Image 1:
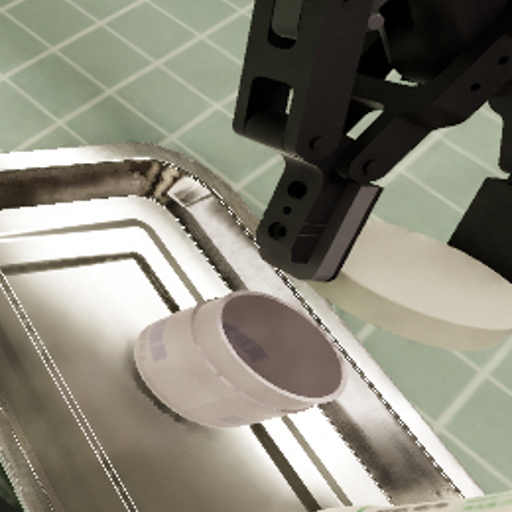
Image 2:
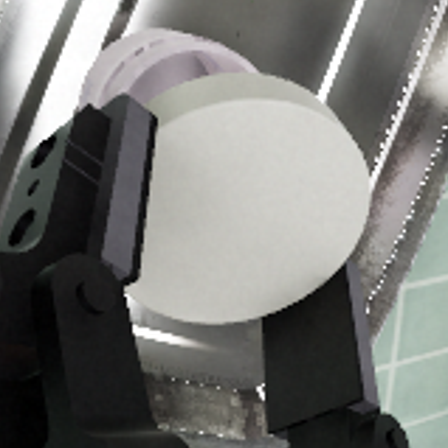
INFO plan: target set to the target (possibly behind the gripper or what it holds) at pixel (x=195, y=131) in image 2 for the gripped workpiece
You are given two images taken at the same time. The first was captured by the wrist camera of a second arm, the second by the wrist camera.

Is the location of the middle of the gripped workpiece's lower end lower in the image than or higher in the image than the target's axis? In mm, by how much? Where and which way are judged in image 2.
4 mm lower
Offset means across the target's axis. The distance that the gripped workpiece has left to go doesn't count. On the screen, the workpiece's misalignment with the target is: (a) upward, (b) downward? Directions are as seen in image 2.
(b) downward
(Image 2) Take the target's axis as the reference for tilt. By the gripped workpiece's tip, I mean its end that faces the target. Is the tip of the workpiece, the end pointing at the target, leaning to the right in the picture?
Yes
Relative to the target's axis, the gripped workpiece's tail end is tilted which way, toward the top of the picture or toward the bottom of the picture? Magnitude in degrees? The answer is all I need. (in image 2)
17° down
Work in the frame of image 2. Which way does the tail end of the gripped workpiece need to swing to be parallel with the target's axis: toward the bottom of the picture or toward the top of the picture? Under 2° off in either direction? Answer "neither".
up
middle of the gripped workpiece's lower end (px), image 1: (386, 289)
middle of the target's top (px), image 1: (280, 344)
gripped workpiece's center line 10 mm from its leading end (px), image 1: (409, 269)
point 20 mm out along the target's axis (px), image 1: (333, 326)
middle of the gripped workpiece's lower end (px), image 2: (226, 191)
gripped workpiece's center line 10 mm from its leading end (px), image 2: (237, 220)
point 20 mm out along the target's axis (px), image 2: (224, 149)
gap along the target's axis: 39 mm
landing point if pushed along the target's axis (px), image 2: (169, 148)
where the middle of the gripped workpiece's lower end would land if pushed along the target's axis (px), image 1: (279, 327)
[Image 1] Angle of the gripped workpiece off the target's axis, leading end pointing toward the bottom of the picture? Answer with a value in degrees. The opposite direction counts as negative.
19
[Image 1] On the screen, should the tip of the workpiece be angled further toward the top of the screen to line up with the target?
Yes
